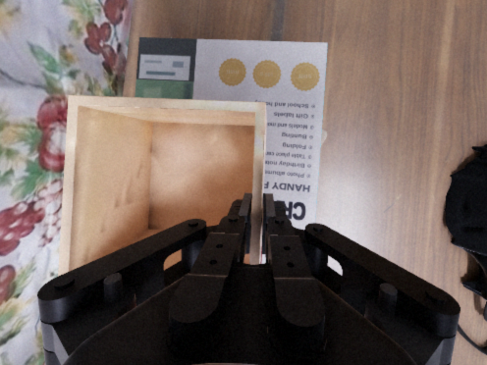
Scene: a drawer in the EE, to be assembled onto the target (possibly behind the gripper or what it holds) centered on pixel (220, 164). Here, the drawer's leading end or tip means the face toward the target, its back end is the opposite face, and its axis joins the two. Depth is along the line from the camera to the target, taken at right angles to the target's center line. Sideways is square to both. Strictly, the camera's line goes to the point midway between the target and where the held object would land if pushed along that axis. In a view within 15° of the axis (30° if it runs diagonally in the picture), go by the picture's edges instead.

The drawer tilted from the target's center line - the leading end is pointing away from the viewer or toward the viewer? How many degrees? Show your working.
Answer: If it were straight, the drawer would be seen about 22° from end-on
It's seen about 17° from end-on
Its back end leans 22 - 17 = 5° toward the viewer, so its leading end points away from the viewer
So: 5° away
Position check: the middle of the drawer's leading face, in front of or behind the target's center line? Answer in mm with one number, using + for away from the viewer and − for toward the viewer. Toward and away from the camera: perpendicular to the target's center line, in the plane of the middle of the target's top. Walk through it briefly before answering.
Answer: Leading end at (204, 181), target at (220, 164)
Gap along the axis ≈ 37.0 mm
Pushed straight on, it lands at (216, 176)
Its miss has a component of 8.1 px away from the viewer
Scale that way ≈ 0.88 px/mm
Offset = 8.1 / 0.88 = 9.2 mm
So: 9.2
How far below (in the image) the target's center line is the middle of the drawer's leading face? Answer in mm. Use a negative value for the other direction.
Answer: 10.6
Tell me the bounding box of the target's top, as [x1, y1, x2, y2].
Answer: [120, 36, 328, 304]
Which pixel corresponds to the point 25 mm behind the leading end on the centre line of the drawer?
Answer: (196, 186)
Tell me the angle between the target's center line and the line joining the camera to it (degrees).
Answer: 17
